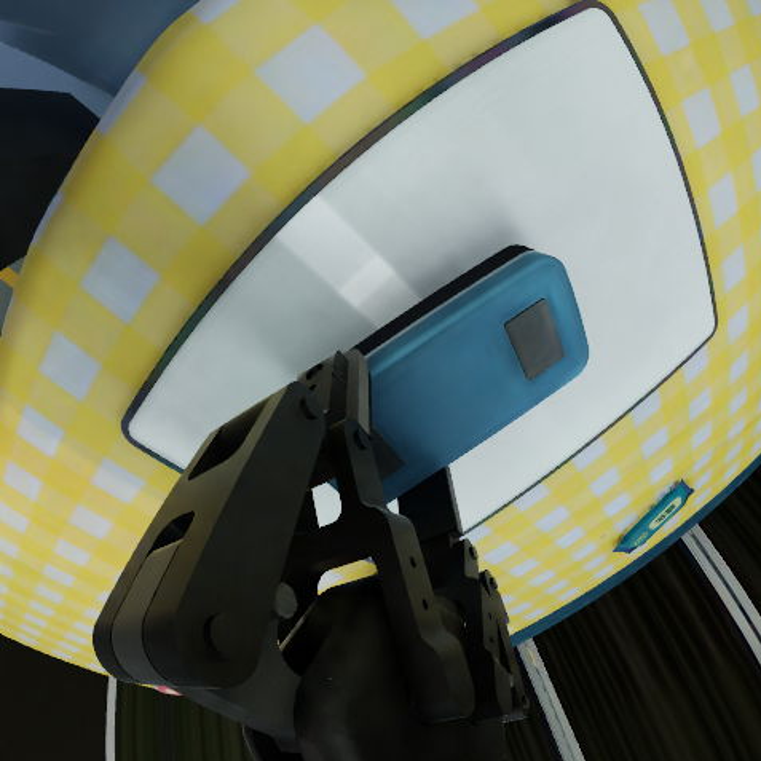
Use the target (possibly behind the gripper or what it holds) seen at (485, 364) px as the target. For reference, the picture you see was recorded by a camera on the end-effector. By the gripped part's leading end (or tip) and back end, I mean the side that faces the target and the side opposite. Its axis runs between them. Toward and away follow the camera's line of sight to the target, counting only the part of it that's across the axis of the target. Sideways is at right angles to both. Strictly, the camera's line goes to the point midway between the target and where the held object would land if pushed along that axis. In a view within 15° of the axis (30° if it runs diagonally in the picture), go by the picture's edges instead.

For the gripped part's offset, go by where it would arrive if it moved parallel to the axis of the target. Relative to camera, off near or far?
Near
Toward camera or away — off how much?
33.6 mm toward the camera.
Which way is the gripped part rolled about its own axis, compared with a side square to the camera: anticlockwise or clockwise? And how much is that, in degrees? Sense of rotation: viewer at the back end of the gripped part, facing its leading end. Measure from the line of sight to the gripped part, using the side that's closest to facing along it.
clockwise, 4.2°
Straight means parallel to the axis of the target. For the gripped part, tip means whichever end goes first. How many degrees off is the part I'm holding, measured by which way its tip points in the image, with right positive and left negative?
-5.0°
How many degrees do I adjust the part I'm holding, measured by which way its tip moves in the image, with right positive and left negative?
5.0°
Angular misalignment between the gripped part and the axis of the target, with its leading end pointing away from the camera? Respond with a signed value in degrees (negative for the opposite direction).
1.3
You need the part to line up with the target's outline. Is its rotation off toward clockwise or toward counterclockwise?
It's off toward clockwise.
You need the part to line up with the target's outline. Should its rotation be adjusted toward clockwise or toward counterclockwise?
It should be adjusted toward counterclockwise.
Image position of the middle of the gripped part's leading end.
x=433, y=367
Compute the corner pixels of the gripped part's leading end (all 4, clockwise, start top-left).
x=275, y=402, x=524, y=235, x=563, y=342, x=356, y=481
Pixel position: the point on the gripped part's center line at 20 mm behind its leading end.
x=453, y=393
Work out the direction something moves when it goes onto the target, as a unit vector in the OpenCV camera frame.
[-0.23, -0.60, 0.77]
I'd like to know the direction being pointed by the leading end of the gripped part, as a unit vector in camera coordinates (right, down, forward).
[-0.29, -0.53, 0.79]
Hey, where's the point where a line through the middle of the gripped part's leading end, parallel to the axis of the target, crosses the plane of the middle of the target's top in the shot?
x=418, y=339
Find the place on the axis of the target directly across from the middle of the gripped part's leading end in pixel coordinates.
x=507, y=392
